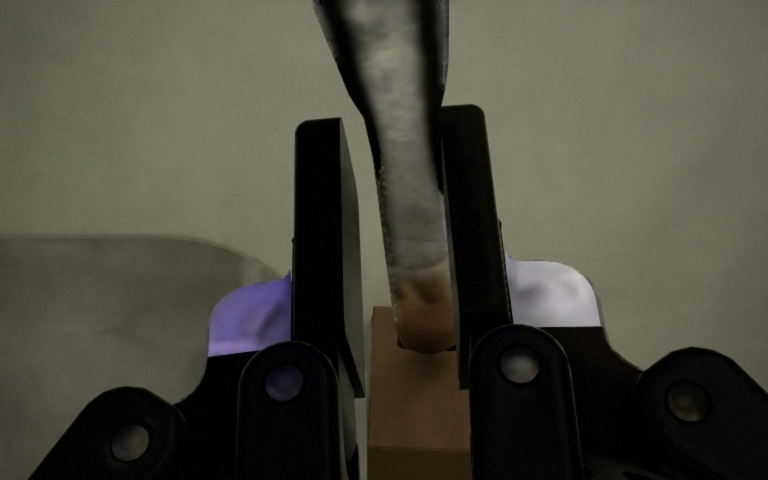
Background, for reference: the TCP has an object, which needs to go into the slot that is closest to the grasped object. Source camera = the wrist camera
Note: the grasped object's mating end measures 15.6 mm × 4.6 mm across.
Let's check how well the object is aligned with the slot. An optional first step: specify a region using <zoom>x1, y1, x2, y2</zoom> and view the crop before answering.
<zoom>300, 170, 560, 430</zoom>
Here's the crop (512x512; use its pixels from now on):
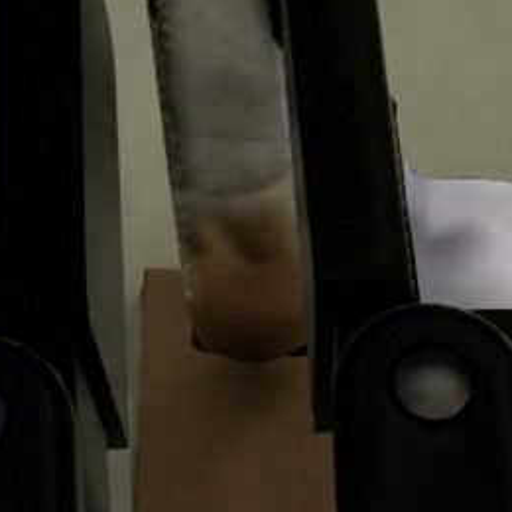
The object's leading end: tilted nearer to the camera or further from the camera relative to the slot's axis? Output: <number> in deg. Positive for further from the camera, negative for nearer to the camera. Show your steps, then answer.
If it were straight, the object would be seen about 31° from end-on
It's seen about 18° from end-on
Its back end leans 31 - 18 = 13° nearer to the camera, so its leading end points further from the camera
So: 13
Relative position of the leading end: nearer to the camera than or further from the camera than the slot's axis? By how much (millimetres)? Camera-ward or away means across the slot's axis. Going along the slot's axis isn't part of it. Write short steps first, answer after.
Leading end at (259, 350), slot at (257, 334)
Gap along the axis ≈ 3.5 mm
Pushed straight in, it lands at (258, 364)
Its miss has a component of 29.8 px nearer to the camera
Scale that way ≈ 6.58 px/mm
Offset = 29.8 / 6.58 = 4.5 mm
So: nearer, 4.5 mm
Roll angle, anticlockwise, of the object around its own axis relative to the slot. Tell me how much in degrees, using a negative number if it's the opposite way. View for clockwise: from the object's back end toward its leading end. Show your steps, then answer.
Across its leading end, its midline runs from (229, 353) to (290, 347)
Matched to the slot, that would run from (229, 351) to (290, 350)
So it's rolled about 5° anticlockwise
So: 5
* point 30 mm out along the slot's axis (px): (272, 201)
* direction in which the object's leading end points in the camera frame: [0.09, 0.42, 0.91]
